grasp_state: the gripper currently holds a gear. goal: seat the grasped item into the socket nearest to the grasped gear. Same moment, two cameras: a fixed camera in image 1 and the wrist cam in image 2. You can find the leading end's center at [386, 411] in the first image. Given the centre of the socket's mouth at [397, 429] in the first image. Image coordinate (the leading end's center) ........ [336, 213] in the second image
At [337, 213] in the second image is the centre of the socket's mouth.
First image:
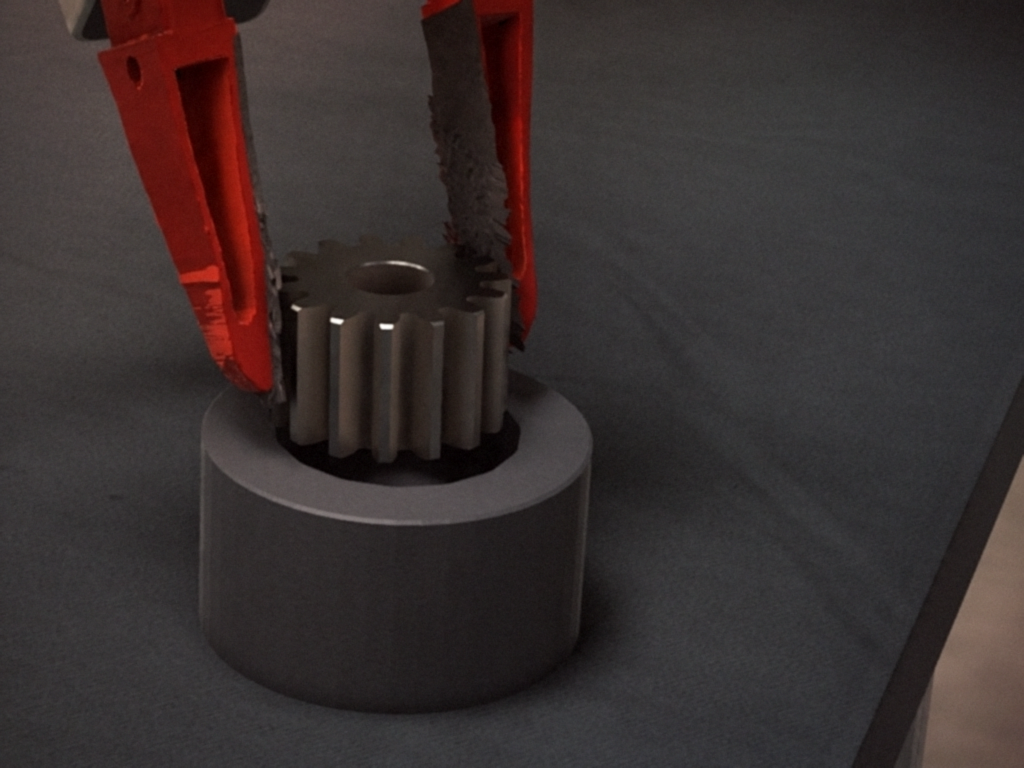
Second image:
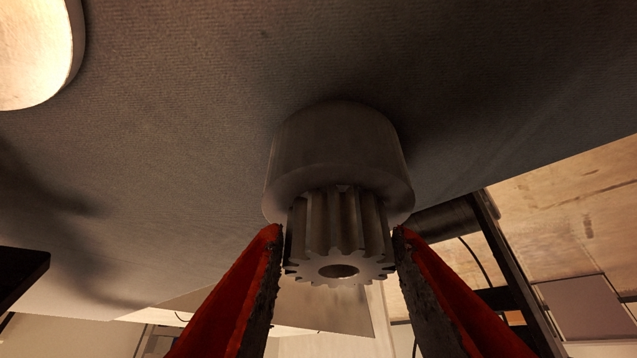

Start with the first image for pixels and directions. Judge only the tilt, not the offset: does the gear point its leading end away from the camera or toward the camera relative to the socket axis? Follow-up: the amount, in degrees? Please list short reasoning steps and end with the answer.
Leading end at [386, 411]
20 mm back along its center line: [388, 307]
If it were straight, that would be at [390, 308]
The difference has a component of 1.1 px away from the camera
At about 2.36 px/mm, that's 1.1 / 2.36 = 0.5 mm
Its rear end leans asin(0.5 / 20) = 1° that way, so its leading end points toward the camera
Answer: Toward, 1°

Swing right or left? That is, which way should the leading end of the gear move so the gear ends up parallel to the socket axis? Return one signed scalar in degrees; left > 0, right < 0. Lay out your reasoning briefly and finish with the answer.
Leading end at [386, 411]
20 mm back along its center line: [388, 307]
If it were straight, that would be at [390, 308]
The difference has a component of 2.1 px left
At about 5.75 px/mm, that's 2.1 / 5.75 = 0.4 mm
Its rear end leans asin(0.4 / 20) = 1° that way, so its leading end points right
Answer: 1

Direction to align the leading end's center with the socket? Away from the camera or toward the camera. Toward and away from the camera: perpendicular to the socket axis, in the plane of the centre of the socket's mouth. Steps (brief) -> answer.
The first image: leading end at [386, 411], socket at [397, 429]
The second image: leading end at [336, 213], socket at [337, 213]
Let g be the gap along the axis, d the offset away from the first image's camera, and s the offset to the right in the first image
s ≈ -2.1 mm
In the first image it looks 3.0 mm out along the axis: 0.9 g + 0.45 d = 3.0
In the second image it looks 0.1 mm out along the axis: 0.86 g - 0.42 d + 0.27 s = 0.1
Solving: g = 2.0 mm, d = 2.6 mm
Answer: Toward
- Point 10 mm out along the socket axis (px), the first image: [399, 378]
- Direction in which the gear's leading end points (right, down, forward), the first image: [-0.04, 0.91, 0.41]
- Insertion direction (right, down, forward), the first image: [-0.06, 0.90, 0.43]
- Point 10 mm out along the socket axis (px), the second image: [337, 233]
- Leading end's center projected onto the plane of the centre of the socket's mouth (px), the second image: [336, 209]
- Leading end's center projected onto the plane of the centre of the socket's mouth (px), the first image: [386, 422]
